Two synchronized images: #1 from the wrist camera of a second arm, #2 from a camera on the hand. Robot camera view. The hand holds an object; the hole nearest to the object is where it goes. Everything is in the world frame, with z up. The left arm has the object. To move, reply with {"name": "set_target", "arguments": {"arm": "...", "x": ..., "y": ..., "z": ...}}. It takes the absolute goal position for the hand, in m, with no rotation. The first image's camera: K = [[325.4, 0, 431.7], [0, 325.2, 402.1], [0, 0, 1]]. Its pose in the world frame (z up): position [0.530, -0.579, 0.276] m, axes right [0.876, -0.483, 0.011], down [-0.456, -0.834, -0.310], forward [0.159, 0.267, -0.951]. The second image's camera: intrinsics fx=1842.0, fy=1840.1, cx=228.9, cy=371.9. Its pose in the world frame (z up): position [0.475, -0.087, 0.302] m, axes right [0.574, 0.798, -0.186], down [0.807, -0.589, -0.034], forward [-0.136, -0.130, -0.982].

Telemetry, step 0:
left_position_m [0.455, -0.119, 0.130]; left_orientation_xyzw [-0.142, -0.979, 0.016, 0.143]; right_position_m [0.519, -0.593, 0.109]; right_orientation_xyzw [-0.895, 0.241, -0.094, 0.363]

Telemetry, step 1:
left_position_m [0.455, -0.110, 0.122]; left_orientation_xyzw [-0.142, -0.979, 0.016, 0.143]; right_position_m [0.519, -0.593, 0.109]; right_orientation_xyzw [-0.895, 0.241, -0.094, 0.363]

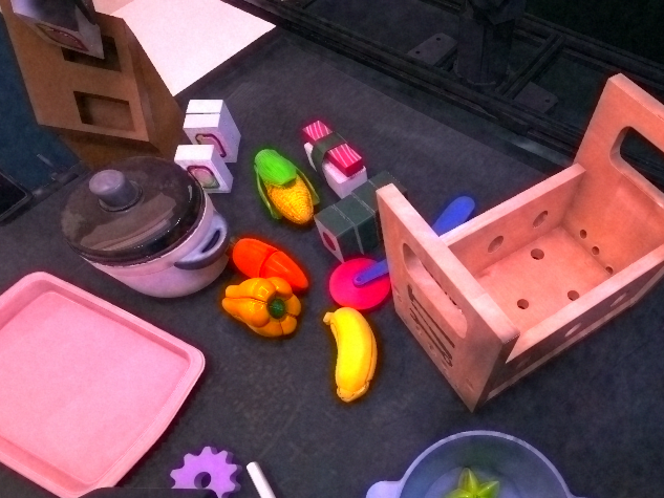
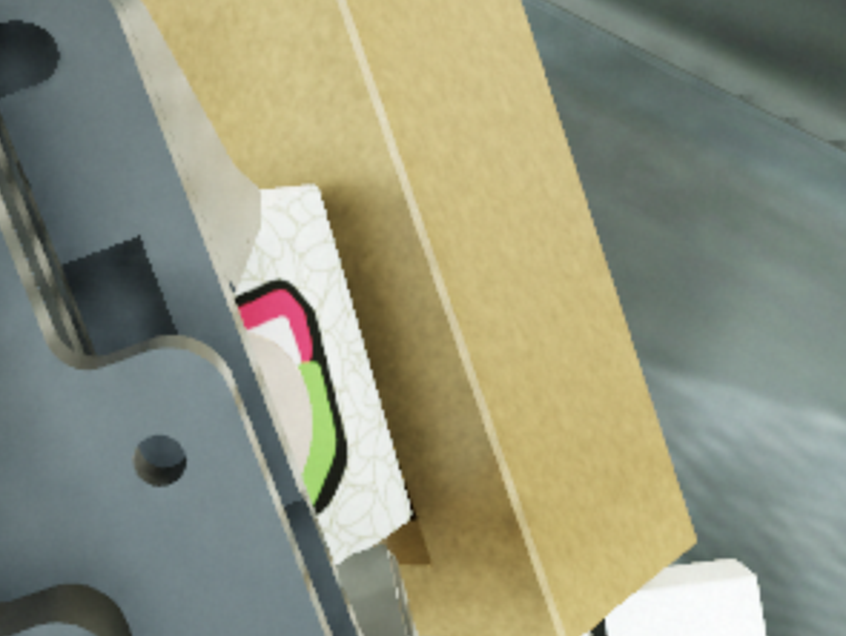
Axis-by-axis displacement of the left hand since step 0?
[0.000, 0.009, -0.008]
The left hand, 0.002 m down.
{"name": "set_target", "arguments": {"arm": "left", "x": 0.455, "y": -0.110, "z": 0.120}}
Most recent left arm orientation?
[-0.142, -0.979, 0.016, 0.143]
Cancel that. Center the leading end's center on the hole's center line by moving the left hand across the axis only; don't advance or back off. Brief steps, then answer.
Now at [0.455, -0.110, 0.122]
Move by [0.004, -0.006, -0.006]
x: 0.455 + 0.004 = 0.459
y: -0.110 - 0.006 = -0.116
z: 0.122 - 0.006 = 0.116
Answer: {"name": "set_target", "arguments": {"arm": "left", "x": 0.459, "y": -0.116, "z": 0.116}}
